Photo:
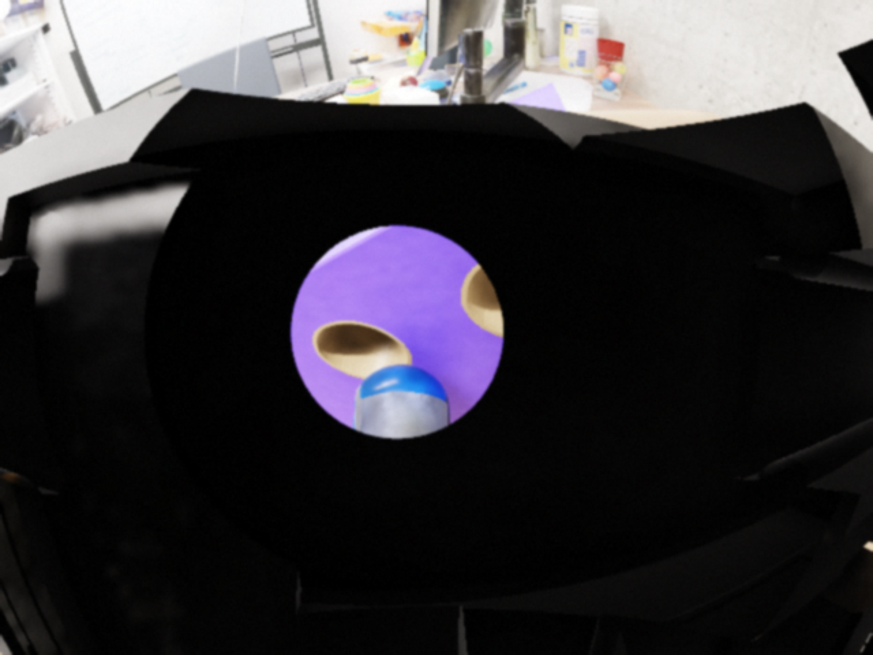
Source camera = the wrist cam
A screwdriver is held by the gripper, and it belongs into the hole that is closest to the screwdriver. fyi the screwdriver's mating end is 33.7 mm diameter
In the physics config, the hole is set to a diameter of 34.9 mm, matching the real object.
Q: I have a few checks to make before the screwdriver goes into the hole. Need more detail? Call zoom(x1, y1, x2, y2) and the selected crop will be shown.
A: zoom(230, 270, 520, 560)
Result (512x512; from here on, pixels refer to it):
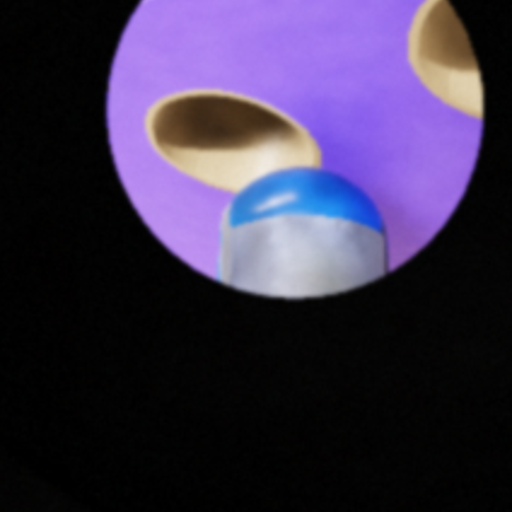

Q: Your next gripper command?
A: Tilt the screwdriver's tail end 11° left, pivoting on its leading end. Shift the screwdriver 15.8 mm left and 1.0 mm towards the camera. Then push it straight in.
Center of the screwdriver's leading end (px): [301, 180]
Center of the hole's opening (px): [231, 147]
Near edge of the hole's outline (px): [239, 99]
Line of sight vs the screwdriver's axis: 61°
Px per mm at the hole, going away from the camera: 2.5
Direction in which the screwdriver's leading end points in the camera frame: [-0.05, -0.82, 0.57]
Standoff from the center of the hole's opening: 3.0 mm
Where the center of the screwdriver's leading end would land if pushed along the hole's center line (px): [304, 168]
